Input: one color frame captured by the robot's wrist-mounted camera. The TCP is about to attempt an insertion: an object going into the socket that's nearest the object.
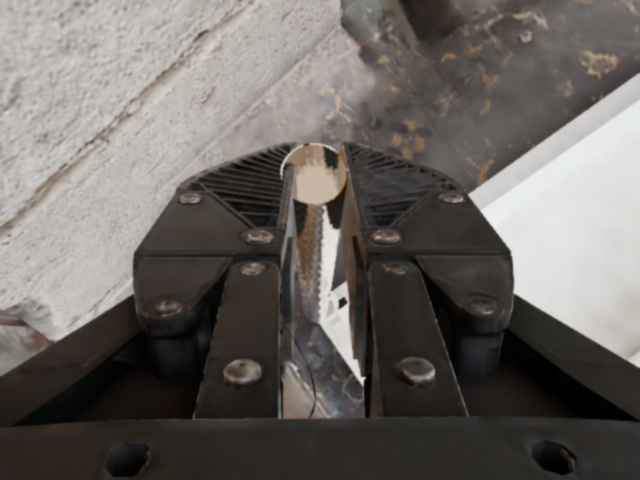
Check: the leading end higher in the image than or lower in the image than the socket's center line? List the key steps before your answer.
Leading end at [315, 310], socket at [323, 304]
Gap along the axis ≈ 4.8 mm
Pushed straight in, it lands at [315, 310]
Its miss has a component of 5.9 px toward the bottom of the picture
Scale that way ≈ 1.52 px/mm
Offset = 5.9 / 1.52 = 3.9 mm
Answer: lower
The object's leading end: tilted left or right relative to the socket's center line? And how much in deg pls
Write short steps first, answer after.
Leading end at [315, 310]
50 mm back along its center line: [315, 298]
If it were straight, that would be at [315, 303]
The difference has a component of 0.3 px right
At about 1.79 px/mm, that's 0.3 / 1.79 = 0.2 mm
Its tail end leans asin(0.2 / 50) = 0° that way
Answer: 0°
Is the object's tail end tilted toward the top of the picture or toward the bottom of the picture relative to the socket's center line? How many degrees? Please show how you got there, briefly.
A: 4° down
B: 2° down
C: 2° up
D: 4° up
Leading end at [315, 310]
50 mm back along its center line: [315, 298]
If it were straight, that would be at [315, 303]
The difference has a component of 5.6 px toward the top of the picture
At about 1.79 px/mm, that's 5.6 / 1.79 = 3.1 mm
Its tail end leans asin(3.1 / 50) = 4° that way, so its leading end points toward the bottom of the picture
Answer: D
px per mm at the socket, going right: 1.5
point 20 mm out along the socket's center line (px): [323, 302]
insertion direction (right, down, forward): [0.00, 0.20, 0.98]
